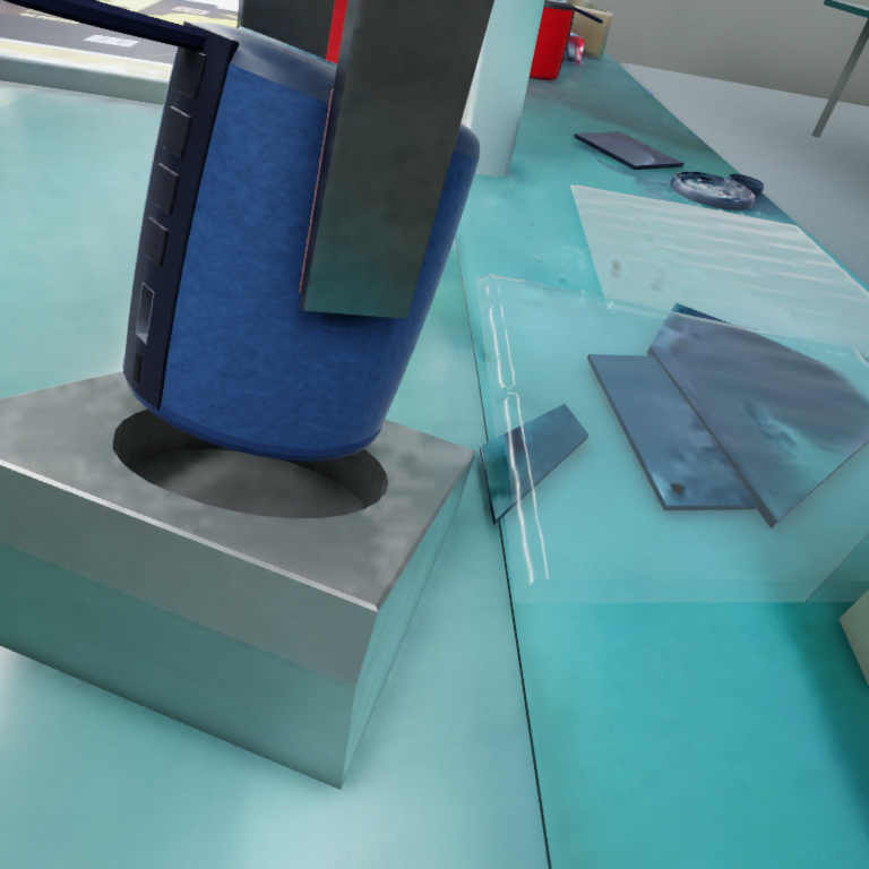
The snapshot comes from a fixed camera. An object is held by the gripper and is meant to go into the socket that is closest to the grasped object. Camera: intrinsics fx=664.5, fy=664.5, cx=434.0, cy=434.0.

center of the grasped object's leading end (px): (259, 393)
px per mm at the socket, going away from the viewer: 1.3
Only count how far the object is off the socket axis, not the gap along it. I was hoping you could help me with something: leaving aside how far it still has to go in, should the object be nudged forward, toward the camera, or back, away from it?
forward
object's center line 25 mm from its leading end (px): (280, 315)
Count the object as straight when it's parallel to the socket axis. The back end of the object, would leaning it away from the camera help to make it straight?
Yes
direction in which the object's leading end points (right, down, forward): [-0.34, 0.85, 0.40]
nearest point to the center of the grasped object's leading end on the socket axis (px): (268, 407)
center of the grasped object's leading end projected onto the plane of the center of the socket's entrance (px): (250, 437)
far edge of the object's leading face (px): (270, 349)
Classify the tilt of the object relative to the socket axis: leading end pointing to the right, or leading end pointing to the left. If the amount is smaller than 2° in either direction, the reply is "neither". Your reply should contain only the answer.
left
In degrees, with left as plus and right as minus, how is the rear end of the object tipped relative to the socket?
-3°
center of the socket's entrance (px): (258, 452)
